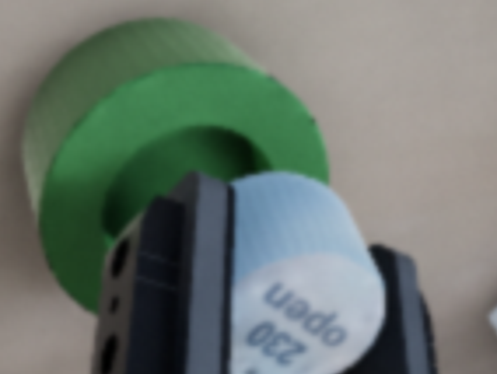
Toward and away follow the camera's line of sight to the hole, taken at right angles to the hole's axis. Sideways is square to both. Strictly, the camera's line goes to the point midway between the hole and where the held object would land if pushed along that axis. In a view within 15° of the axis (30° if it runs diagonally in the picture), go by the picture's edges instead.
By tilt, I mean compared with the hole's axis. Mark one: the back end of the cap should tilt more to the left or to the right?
right

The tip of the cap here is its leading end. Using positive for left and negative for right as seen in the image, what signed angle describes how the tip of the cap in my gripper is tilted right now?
-10°

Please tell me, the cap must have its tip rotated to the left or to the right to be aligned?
To the left.

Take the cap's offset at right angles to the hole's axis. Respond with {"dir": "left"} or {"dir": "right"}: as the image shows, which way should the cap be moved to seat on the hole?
{"dir": "left"}

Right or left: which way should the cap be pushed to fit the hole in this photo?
It should be pushed to the left.
